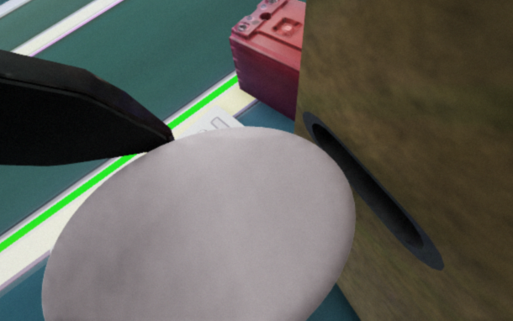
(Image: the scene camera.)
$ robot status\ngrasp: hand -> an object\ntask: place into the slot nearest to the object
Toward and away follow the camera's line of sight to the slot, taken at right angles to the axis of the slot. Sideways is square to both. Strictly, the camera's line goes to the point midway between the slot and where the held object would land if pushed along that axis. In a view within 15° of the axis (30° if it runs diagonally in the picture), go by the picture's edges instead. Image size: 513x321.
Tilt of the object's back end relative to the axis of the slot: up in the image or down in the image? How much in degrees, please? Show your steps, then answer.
Leading end at (342, 170)
50 mm back along its center line: (142, 253)
If it were straight, that would be at (142, 283)
The difference has a component of 28.3 px up in the image
At about 4.77 px/mm, that's 28.3 / 4.77 = 5.9 mm
Its back end leans asin(5.9 / 50) = 7° that way, so its leading end points down in the image
Final answer: 7 degrees up

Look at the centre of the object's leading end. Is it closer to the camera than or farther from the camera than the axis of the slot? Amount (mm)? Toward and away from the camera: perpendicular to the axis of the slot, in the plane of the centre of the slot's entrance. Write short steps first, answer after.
Leading end at (342, 170), slot at (358, 178)
Gap along the axis ≈ 6.5 mm
Pushed straight in, it lands at (366, 156)
Its miss has a component of 20.1 px closer to the camera
Scale that way ≈ 1.81 px/mm
Offset = 20.1 / 1.81 = 11.1 mm
Final answer: 11.1 mm closer

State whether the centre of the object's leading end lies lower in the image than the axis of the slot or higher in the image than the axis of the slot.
Higher

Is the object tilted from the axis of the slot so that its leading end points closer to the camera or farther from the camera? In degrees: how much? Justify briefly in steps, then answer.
If it were straight, the object would be seen about 69° from end-on
It's seen about 75° from end-on
Its back end leans 75 - 69 = 6° farther from the camera, so its leading end points closer to the camera
Final answer: 6 degrees closer
